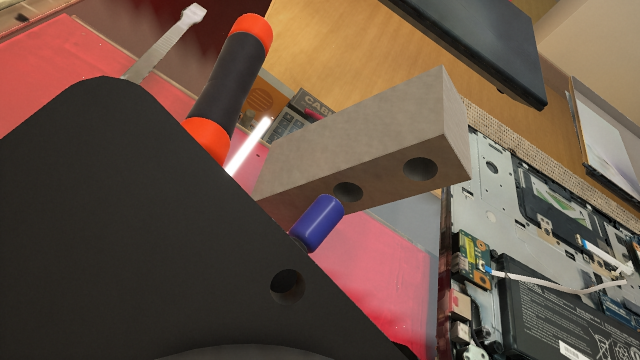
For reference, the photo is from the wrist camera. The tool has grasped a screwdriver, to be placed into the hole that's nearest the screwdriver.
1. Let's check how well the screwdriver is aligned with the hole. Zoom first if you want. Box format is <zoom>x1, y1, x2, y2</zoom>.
<zoom>260, 120, 400, 260</zoom>
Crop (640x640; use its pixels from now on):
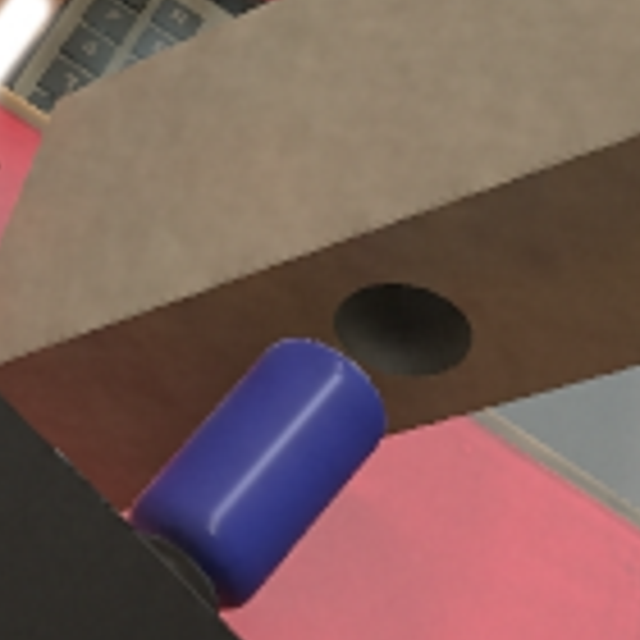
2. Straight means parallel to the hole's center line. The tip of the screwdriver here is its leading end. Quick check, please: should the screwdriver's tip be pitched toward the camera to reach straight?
No
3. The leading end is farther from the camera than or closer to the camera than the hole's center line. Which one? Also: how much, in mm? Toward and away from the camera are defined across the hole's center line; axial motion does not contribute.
9.8 mm closer
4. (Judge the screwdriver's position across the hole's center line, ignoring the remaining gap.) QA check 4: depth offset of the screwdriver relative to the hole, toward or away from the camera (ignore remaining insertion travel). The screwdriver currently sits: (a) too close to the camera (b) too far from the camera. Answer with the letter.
a
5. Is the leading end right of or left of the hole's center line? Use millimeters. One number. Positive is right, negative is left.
-5.6
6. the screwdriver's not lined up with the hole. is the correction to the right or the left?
to the right
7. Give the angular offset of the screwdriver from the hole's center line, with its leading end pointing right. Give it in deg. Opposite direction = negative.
24
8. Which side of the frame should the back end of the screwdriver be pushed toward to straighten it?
Right
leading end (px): (333, 384)
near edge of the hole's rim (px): (413, 285)
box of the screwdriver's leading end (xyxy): [275, 330, 393, 437]
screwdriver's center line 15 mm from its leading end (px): (239, 497)
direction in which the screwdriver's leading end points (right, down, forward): [0.57, -0.63, 0.52]
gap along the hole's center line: 16.4 mm
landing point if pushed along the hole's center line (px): (361, 257)
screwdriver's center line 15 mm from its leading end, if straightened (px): (304, 516)
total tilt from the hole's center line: 24 degrees
